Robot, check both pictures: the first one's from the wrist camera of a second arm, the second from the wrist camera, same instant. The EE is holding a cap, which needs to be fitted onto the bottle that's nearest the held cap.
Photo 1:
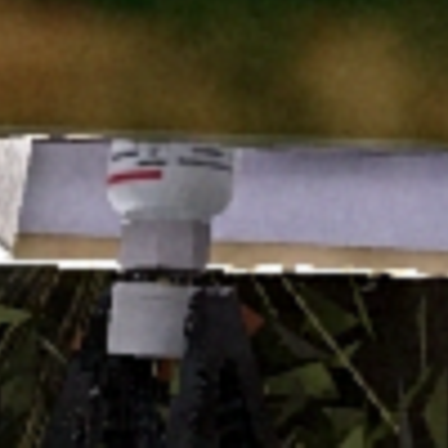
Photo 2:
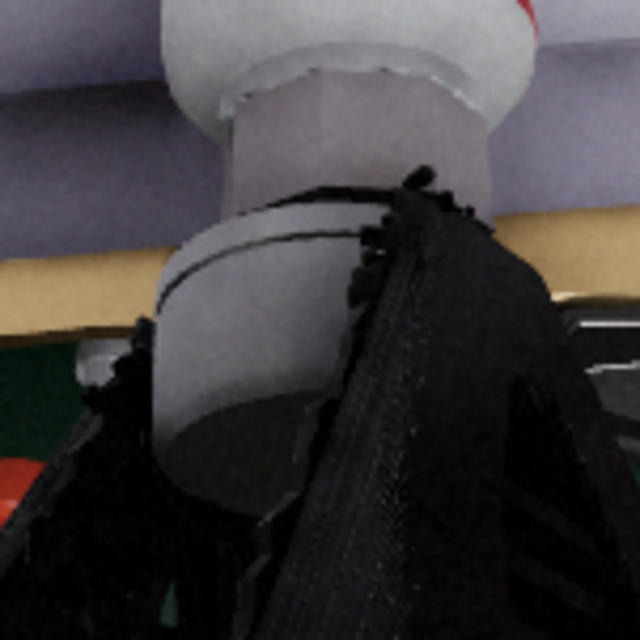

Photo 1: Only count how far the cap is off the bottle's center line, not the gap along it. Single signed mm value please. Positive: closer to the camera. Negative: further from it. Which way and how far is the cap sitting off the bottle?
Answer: 1.5
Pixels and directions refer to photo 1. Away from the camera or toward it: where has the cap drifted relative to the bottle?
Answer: Toward it
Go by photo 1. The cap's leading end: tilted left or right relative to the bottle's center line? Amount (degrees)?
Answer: 1° right
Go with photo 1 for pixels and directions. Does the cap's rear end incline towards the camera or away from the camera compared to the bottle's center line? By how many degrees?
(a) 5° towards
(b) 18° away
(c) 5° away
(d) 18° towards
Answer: c
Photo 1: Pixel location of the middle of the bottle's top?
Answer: [161, 272]
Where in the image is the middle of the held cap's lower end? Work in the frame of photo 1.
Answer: [170, 285]
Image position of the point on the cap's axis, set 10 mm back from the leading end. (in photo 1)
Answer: [165, 330]
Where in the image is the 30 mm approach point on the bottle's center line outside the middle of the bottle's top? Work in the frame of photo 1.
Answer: [146, 408]
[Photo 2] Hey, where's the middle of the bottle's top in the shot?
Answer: [356, 247]
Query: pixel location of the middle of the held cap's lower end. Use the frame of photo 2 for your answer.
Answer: [327, 290]
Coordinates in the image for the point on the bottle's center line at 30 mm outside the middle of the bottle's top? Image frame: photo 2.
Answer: [369, 614]
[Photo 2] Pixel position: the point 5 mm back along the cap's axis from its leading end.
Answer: [329, 343]
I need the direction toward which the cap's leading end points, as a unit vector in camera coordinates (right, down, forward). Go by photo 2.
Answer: [-0.02, -0.77, 0.64]
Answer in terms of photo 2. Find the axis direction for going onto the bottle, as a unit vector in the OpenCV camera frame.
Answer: [-0.01, -0.83, 0.56]
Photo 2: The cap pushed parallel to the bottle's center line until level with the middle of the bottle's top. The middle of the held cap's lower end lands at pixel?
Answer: [326, 256]
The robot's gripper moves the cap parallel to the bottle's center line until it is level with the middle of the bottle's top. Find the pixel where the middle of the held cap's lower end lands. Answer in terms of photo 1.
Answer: [172, 271]
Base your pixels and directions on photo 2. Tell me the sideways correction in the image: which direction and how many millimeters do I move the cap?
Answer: Right, 2.6 mm
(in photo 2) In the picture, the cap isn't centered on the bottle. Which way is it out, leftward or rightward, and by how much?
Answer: Leftward, 2.6 mm
